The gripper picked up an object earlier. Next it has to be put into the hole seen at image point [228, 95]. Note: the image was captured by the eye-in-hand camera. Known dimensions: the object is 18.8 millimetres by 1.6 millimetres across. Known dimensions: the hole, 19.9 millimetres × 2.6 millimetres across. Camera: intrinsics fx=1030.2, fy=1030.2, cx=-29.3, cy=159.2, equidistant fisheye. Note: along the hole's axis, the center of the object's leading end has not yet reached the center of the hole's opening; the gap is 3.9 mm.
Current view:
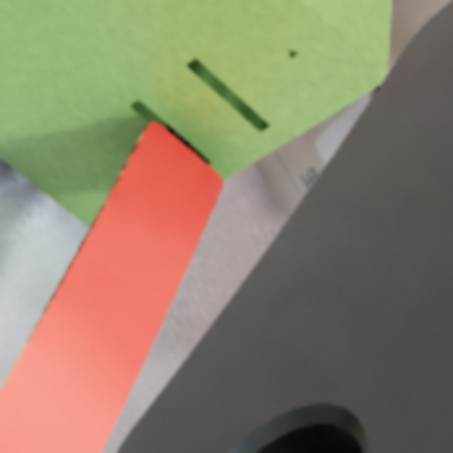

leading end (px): [187, 151]
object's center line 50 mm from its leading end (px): [88, 348]
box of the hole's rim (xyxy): [185, 58, 270, 132]
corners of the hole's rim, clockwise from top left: [185, 65], [195, 58], [270, 125], [260, 132]
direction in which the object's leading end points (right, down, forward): [0.45, -0.63, 0.63]
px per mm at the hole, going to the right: 5.4
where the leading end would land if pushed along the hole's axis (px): [191, 137]
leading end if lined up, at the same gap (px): [225, 109]

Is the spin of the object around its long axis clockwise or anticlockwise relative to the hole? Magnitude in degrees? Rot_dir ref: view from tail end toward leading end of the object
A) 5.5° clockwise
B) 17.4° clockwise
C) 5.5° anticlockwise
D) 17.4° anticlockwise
C

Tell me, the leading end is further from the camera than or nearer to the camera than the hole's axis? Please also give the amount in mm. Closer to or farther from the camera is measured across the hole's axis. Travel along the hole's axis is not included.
further, 12.8 mm

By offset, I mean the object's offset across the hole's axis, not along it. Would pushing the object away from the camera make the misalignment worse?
Yes

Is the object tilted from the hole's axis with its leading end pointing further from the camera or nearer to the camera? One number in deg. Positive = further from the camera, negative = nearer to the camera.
0.6

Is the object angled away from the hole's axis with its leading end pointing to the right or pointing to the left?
right

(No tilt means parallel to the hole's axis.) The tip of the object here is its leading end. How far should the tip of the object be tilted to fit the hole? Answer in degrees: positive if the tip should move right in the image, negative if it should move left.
-6.4°
